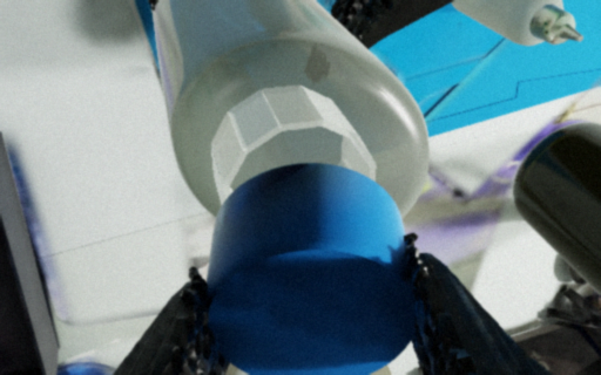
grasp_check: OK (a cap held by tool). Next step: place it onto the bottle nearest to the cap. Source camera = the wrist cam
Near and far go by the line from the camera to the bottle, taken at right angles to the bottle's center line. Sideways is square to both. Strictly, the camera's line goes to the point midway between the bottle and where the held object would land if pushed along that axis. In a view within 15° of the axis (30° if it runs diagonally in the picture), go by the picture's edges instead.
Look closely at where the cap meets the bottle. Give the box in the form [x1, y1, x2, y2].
[110, 25, 460, 375]
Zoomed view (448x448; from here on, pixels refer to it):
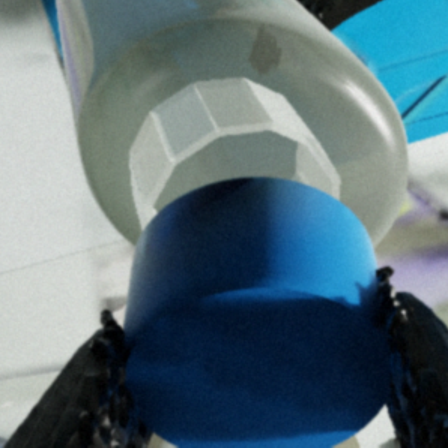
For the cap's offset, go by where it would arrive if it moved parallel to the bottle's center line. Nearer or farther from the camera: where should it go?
nearer
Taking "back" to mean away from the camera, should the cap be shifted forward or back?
forward
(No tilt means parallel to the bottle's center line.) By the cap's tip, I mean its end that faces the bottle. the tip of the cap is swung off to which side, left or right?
right
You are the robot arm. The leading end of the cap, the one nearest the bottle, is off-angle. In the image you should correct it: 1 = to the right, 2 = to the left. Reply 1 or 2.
2
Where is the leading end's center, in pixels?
(253, 275)
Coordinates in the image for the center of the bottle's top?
(245, 214)
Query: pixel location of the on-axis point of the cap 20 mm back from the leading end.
(259, 376)
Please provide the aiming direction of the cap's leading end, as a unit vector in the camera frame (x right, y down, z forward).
[-0.03, -0.61, 0.79]
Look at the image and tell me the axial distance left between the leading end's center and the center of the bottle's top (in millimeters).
6.0 mm
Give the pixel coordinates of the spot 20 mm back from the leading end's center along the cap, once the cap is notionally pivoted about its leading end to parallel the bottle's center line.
(293, 363)
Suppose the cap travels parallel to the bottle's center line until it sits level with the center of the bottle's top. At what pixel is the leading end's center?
(243, 253)
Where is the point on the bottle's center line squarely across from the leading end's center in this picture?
(255, 235)
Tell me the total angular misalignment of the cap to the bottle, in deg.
14°
